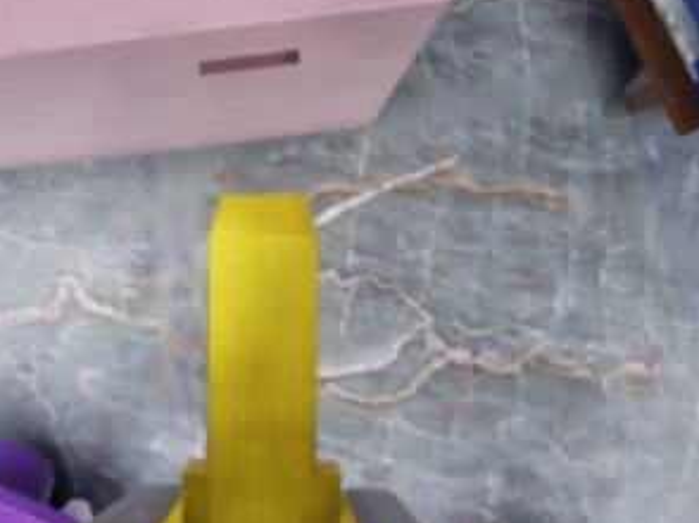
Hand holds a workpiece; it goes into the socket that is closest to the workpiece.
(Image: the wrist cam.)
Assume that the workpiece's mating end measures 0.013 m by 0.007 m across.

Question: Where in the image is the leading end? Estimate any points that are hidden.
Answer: (264, 195)
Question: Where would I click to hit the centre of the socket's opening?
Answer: (248, 62)
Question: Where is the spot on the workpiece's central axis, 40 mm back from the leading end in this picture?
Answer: (262, 510)
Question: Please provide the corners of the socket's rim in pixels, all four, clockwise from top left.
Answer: (193, 62), (300, 49), (299, 63), (200, 75)
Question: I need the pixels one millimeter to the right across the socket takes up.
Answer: 7.6
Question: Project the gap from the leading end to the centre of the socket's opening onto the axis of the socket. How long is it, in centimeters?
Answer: 1.77 cm
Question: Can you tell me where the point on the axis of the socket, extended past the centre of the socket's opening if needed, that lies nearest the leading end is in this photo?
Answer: (265, 197)
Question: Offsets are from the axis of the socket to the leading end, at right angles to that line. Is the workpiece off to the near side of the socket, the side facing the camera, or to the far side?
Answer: near
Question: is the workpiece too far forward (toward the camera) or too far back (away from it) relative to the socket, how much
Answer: too far forward, 3.9 mm
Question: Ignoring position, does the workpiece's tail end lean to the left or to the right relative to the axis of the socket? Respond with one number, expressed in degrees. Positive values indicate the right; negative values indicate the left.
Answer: -7
